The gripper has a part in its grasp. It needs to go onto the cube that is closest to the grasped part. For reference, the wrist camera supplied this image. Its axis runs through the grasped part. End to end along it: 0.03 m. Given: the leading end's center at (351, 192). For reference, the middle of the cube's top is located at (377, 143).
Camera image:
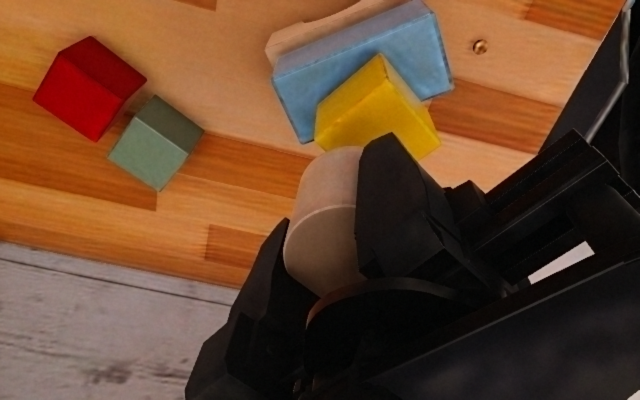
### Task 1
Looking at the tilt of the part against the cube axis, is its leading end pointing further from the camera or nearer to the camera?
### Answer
Further
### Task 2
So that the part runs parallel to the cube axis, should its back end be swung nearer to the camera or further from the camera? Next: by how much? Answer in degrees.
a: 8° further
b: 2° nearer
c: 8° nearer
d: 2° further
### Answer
d
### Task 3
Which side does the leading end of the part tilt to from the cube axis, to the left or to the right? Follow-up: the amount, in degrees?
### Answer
Right, 2°
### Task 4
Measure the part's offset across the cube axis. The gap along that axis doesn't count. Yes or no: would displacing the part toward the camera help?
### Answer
Yes
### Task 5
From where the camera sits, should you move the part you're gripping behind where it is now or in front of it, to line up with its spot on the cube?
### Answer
In front
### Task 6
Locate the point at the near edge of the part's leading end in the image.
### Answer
(345, 144)
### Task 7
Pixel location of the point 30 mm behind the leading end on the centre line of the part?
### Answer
(349, 259)
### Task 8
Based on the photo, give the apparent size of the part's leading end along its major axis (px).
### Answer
105 px
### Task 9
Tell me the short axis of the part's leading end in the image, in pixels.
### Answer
90 px
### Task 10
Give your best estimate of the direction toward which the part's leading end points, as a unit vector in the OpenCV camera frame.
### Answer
[0.08, -0.52, 0.85]
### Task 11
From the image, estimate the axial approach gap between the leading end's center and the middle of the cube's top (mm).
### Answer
21.4 mm
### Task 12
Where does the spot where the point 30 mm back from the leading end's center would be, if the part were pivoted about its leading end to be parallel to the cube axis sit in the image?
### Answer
(354, 263)
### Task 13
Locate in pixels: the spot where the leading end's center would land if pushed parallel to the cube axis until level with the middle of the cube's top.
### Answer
(349, 156)
